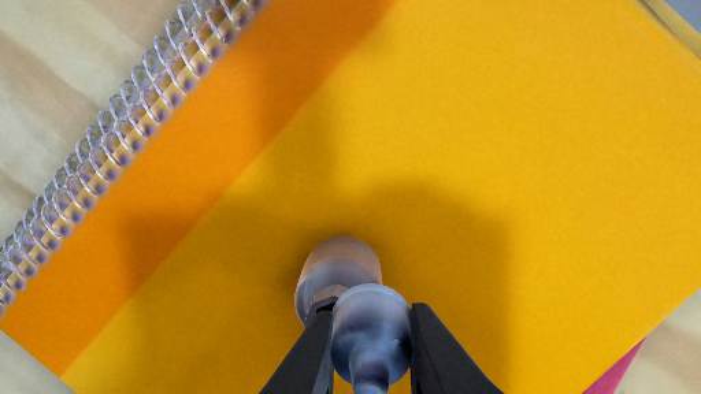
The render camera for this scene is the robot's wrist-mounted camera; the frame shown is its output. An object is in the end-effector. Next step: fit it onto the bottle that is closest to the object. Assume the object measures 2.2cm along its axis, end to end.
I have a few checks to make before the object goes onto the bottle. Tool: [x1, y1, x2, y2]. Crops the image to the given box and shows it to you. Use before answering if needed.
[260, 174, 480, 394]
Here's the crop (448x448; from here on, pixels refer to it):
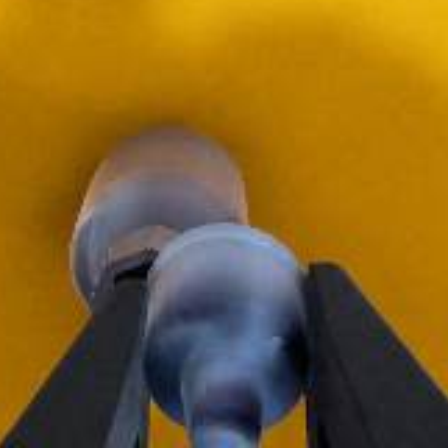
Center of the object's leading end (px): [228, 294]
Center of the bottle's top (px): [149, 306]
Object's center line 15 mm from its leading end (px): [226, 389]
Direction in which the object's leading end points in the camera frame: [0.05, -0.35, 0.93]
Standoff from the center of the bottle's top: 3.1 mm
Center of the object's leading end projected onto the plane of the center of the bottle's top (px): [228, 283]
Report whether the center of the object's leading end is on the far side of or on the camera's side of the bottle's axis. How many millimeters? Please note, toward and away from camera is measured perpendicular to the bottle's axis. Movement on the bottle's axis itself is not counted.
3.6 mm to the camera's side
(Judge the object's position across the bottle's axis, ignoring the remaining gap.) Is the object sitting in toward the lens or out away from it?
in
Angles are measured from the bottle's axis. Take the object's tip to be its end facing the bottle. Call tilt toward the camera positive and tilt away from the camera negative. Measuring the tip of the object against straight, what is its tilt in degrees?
+11.7°
